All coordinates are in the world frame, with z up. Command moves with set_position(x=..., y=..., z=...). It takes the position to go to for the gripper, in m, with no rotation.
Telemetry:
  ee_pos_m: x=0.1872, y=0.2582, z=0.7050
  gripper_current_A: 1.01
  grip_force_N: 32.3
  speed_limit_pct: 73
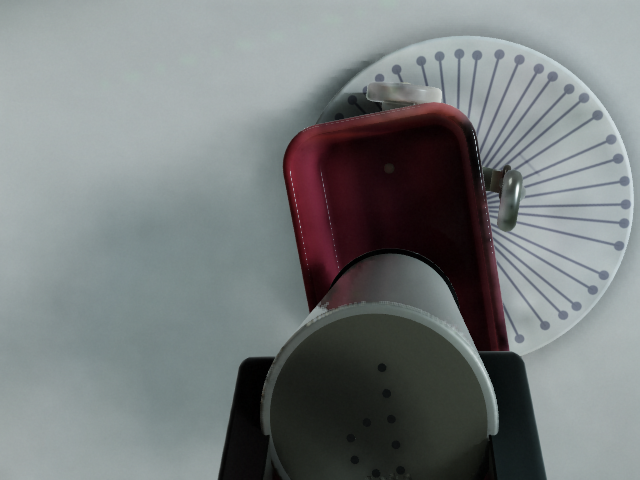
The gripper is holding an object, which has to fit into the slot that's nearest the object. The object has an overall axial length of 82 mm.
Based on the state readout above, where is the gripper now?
x=0.1872, y=0.2582, z=0.7050
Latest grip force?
32.3 N
